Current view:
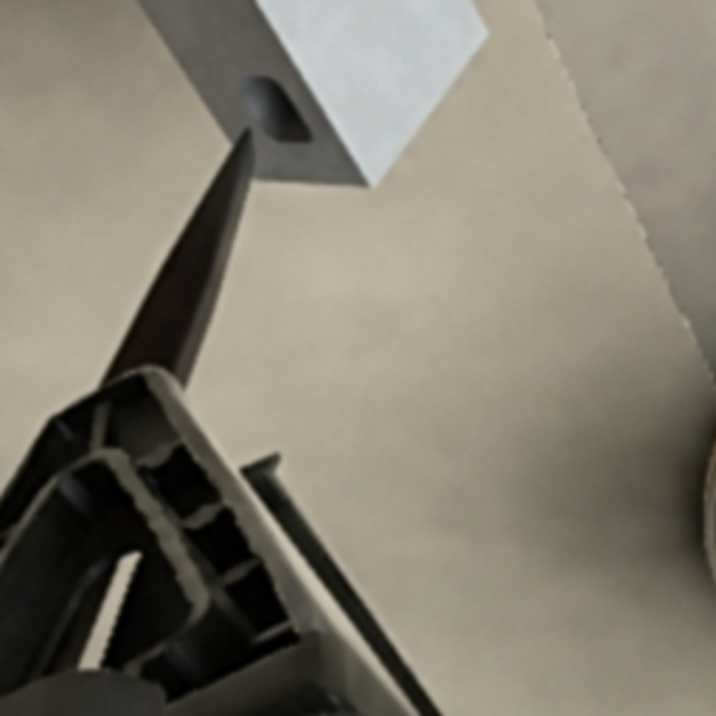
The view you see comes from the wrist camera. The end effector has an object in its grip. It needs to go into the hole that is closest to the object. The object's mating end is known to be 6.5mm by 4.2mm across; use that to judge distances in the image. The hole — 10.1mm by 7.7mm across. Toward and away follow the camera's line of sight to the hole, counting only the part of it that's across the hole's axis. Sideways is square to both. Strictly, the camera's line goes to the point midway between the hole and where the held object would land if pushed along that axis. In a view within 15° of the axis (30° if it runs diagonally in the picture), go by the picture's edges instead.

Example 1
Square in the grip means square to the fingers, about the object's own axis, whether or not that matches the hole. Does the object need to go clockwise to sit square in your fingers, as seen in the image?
No
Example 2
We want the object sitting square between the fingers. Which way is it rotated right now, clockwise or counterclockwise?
Right now it's rotated clockwise, by 30°.
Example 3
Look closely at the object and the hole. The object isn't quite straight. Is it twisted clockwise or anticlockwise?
clockwise
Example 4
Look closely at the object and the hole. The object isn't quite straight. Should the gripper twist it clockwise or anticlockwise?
anticlockwise
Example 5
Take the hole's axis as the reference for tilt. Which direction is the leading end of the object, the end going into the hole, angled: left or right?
left
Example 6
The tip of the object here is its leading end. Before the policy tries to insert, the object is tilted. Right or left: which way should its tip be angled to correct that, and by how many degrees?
Right, 11 degrees
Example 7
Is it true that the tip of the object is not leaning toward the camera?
Yes
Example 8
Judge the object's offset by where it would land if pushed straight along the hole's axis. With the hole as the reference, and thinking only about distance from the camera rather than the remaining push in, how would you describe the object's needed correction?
Closer to the camera
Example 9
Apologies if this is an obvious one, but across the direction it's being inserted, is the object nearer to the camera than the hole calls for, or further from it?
further
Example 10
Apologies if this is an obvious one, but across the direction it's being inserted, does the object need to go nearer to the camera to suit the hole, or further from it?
nearer
